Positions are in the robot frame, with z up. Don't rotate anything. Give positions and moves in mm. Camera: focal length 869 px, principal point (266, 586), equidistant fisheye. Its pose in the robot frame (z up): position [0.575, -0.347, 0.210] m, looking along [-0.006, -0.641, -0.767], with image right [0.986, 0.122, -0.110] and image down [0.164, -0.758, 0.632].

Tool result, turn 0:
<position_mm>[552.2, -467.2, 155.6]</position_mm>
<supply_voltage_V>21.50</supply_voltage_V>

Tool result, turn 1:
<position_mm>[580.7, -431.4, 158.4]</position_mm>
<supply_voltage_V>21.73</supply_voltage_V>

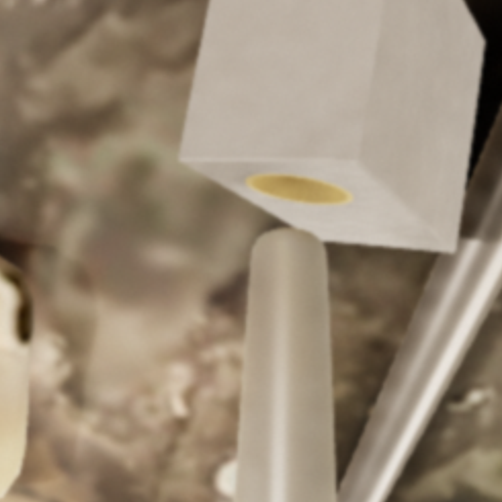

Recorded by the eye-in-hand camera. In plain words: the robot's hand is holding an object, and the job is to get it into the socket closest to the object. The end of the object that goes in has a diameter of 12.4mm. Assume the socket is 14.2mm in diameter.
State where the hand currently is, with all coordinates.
[580.7, -431.4, 158.4]

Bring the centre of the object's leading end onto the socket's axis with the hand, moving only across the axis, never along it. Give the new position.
[580.6, -433.1, 155.3]

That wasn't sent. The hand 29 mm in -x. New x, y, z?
[551.7, -431.4, 158.4]

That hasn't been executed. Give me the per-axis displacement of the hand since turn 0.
[28.5, 35.8, 2.8]
